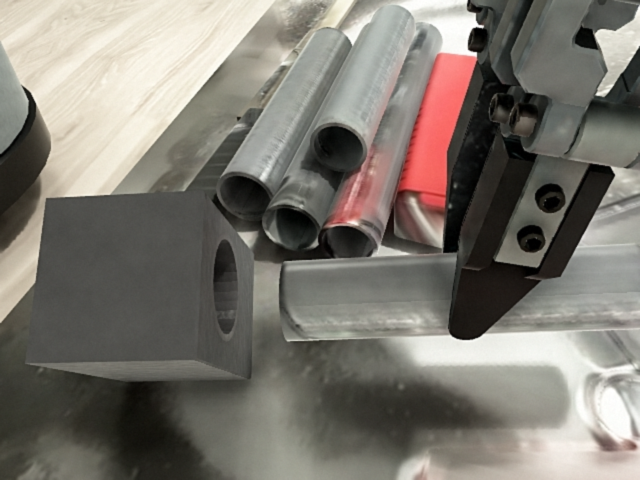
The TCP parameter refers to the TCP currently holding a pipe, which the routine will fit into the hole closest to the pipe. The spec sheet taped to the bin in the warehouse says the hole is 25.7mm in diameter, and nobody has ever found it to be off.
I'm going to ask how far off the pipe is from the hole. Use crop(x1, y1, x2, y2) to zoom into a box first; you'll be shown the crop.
crop(190, 150, 520, 480)
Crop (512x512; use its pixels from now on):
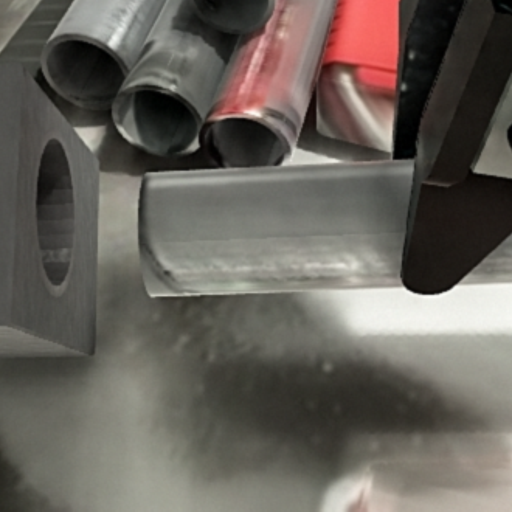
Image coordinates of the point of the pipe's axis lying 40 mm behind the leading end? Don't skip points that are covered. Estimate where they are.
(379, 224)
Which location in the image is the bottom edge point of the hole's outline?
(58, 286)
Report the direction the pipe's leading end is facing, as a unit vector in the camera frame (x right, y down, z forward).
[-0.99, 0.05, 0.13]
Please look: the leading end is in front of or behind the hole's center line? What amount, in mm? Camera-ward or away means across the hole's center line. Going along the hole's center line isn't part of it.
Behind, 4 mm
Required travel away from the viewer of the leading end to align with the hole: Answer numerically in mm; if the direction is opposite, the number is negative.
-4
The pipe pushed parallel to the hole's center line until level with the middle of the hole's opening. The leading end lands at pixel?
(63, 236)
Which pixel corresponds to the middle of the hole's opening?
(56, 211)
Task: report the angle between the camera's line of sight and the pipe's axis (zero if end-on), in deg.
79 degrees
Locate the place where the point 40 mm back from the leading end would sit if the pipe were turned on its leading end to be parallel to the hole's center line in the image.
(378, 227)
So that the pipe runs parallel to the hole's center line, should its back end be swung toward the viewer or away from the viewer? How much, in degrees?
Away, 1 degree
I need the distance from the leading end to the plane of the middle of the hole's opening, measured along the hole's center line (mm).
16 mm
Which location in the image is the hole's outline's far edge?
(74, 212)
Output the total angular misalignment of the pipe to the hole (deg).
2 degrees
